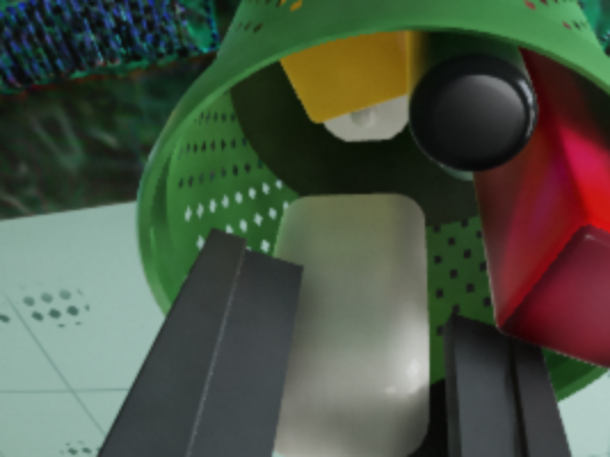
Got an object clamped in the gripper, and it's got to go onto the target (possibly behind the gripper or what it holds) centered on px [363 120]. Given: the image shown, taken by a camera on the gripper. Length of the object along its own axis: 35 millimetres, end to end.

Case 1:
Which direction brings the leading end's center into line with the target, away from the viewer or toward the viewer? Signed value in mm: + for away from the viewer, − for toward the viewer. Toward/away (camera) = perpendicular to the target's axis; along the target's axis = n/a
+8.0
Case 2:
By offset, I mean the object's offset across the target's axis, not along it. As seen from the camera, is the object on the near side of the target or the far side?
near
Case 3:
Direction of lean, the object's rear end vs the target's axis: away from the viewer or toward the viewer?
toward
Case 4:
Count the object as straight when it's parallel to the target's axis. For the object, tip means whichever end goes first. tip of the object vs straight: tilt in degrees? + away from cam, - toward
+5°
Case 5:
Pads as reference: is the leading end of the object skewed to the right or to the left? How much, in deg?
0°
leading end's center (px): x=355, y=248
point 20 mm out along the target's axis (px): x=359, y=177
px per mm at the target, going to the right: 4.7
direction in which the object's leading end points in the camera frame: [0.11, -0.55, 0.83]
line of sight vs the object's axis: 38°
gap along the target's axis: 48.4 mm
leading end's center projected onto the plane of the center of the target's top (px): x=366, y=88
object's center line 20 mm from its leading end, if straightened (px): x=346, y=348
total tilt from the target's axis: 5°
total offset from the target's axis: 8.0 mm
